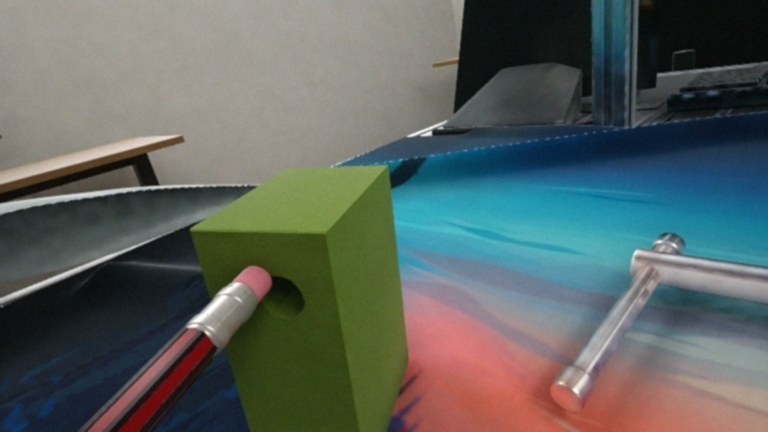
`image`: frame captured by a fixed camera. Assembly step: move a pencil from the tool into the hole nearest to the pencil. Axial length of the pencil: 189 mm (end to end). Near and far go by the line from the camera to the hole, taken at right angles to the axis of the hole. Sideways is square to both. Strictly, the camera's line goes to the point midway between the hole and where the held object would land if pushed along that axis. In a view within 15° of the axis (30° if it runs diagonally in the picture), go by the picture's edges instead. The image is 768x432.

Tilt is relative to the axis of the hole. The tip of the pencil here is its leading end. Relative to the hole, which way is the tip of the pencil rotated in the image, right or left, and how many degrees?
Left, 2 degrees
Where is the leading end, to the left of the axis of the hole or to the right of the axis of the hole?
Left
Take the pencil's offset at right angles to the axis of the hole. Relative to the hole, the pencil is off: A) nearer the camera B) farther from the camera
A
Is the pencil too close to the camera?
Yes.
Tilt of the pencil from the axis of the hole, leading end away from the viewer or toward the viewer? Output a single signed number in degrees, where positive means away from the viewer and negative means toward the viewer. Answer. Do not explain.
-2
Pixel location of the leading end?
(259, 277)
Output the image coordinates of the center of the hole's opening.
(281, 298)
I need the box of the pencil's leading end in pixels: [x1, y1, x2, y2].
[244, 264, 273, 290]
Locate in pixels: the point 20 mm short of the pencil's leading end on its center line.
(204, 336)
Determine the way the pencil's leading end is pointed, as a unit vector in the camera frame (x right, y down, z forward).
[0.26, -0.43, 0.86]
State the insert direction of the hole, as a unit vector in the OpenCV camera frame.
[0.27, -0.39, 0.88]
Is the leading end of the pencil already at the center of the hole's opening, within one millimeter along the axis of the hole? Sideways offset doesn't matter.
Yes
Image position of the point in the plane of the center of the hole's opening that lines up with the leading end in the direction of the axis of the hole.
(261, 275)
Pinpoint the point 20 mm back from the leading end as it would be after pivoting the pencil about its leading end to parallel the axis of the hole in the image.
(203, 332)
